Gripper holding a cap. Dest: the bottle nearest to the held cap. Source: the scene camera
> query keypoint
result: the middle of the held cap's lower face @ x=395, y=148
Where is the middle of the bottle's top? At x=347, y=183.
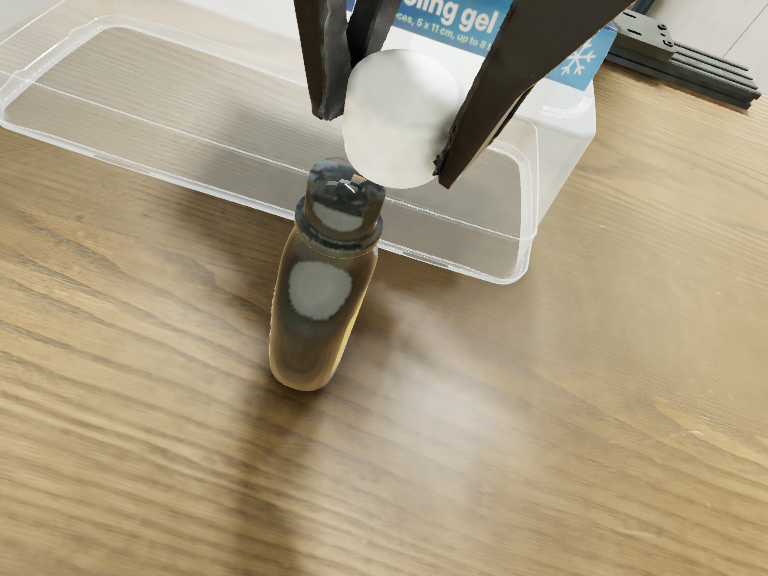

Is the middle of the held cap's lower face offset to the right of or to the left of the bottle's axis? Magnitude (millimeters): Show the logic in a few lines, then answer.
Bottom at x=395, y=148, bottle at x=347, y=183
Gap along the axis ≈ 15.8 mm
Pushed straight on, it lands at x=383, y=189
Its miss has a component of 35.5 px to the right
Scale that way ≈ 3.29 px/mm
Offset = 35.5 / 3.29 = 10.8 mm
Answer: 10.8 mm right
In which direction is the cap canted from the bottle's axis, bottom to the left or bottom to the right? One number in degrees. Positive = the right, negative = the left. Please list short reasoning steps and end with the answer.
Bottom at x=395, y=148
20 mm back along its center line: x=407, y=89
If it were straight, that would be at x=416, y=84
The difference has a component of 7.2 px to the left
At about 4.07 px/mm, that's 7.2 / 4.07 = 1.8 mm
Its upper end leans asin(1.8 / 20) = 5° that way, so its bottom points to the right
Answer: +5
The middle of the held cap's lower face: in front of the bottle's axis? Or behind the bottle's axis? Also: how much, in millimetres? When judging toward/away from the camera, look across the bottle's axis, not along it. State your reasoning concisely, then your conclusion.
Bottom at x=395, y=148, bottle at x=347, y=183
Gap along the axis ≈ 15.8 mm
Pushed straight on, it lands at x=383, y=189
Its miss has a component of 4.3 px away from the viewer
Scale that way ≈ 2.23 px/mm
Offset = 4.3 / 2.23 = 1.9 mm
Answer: 1.9 mm behind
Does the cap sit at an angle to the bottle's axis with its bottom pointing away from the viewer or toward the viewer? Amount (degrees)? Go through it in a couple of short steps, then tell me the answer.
If it were straight, the cap would be seen about 53° from end-on
It's seen about 44° from end-on
Its upper end leans 53 - 44 = 9° toward the viewer, so its bottom points away from the viewer
Answer: 9° away
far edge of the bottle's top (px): x=355, y=158
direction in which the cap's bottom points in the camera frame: [-0.12, 0.45, 0.88]
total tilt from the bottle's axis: 10°
